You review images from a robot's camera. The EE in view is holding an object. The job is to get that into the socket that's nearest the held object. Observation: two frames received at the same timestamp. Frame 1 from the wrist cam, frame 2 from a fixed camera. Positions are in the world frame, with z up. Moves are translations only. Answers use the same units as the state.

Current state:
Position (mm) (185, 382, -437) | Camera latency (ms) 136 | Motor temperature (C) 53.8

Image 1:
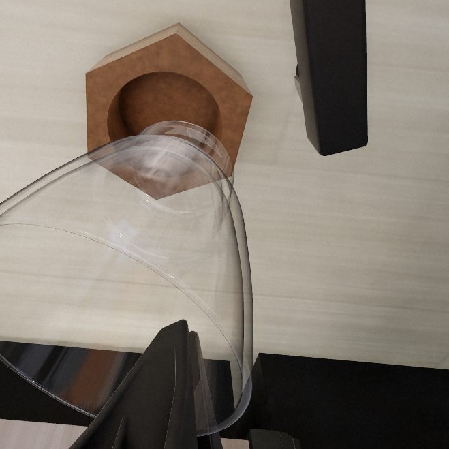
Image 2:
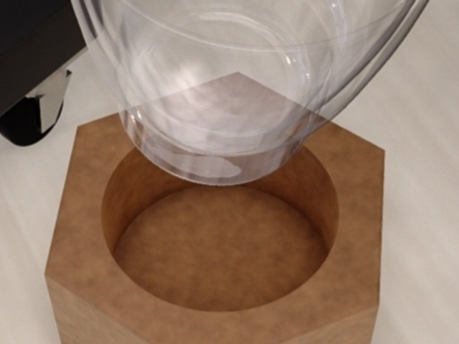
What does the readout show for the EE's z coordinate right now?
-437 mm
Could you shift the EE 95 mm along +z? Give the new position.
(185, 382, -342)
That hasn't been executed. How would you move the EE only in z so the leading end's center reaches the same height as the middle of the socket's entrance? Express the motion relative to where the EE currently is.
(0, 0, -41)
